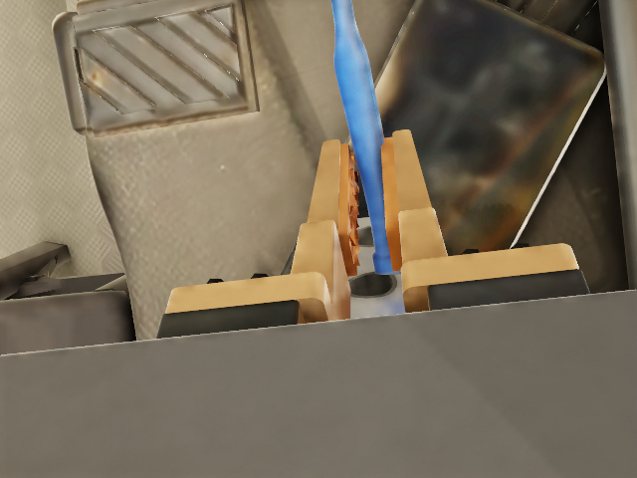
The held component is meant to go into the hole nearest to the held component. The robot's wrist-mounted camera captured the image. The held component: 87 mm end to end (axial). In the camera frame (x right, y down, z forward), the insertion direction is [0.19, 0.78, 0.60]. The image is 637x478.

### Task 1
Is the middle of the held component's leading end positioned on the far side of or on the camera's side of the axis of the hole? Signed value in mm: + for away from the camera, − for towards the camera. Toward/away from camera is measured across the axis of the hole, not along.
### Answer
-2.5
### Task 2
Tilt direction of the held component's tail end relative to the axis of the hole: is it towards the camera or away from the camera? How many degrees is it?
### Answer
towards, 5°
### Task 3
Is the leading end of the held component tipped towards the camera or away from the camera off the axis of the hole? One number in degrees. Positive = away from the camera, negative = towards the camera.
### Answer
5
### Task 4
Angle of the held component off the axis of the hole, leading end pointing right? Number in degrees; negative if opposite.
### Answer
1
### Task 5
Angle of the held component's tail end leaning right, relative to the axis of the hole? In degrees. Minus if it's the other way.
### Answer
-1
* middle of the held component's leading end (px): [390, 274]
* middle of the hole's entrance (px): [370, 284]
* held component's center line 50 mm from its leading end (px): [362, 127]
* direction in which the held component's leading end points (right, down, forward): [0.20, 0.72, 0.66]
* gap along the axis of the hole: 4.8 mm
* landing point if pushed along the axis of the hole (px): [392, 286]
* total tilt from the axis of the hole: 5°
